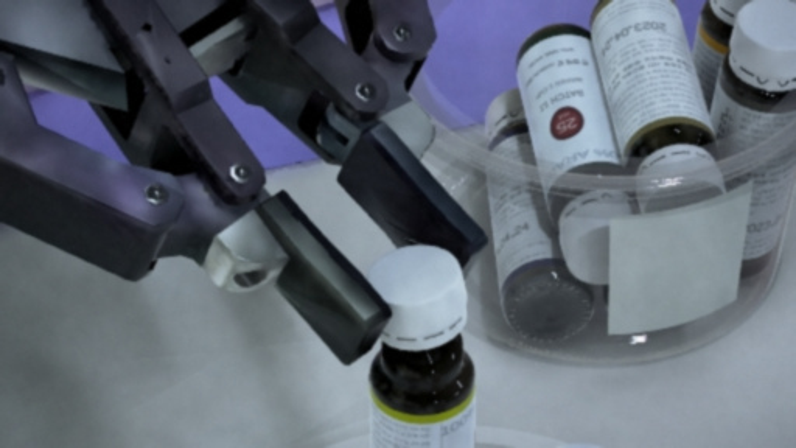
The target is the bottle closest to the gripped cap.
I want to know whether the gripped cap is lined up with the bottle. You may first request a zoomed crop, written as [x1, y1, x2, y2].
[330, 220, 510, 400]
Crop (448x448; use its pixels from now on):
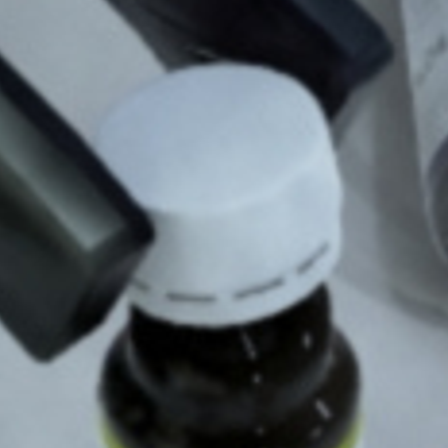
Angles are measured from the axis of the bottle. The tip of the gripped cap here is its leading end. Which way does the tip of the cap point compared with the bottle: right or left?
Right
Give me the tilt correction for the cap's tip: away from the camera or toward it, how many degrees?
Away from the camera, 4°
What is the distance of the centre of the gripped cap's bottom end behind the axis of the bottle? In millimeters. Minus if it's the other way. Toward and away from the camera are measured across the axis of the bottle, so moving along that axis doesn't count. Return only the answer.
0.1
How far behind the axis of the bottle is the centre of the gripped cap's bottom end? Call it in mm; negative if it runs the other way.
0.1
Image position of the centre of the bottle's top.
[229, 306]
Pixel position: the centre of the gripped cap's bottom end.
[227, 252]
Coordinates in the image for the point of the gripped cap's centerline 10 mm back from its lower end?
[211, 166]
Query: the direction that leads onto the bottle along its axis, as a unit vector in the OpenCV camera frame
[0.01, 0.75, 0.67]
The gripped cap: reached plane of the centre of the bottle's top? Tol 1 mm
No
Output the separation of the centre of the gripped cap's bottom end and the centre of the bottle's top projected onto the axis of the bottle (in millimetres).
6.6
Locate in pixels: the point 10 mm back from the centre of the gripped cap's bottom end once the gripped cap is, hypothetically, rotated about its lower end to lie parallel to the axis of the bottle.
[227, 170]
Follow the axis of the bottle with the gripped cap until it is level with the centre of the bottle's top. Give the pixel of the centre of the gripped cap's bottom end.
[227, 305]
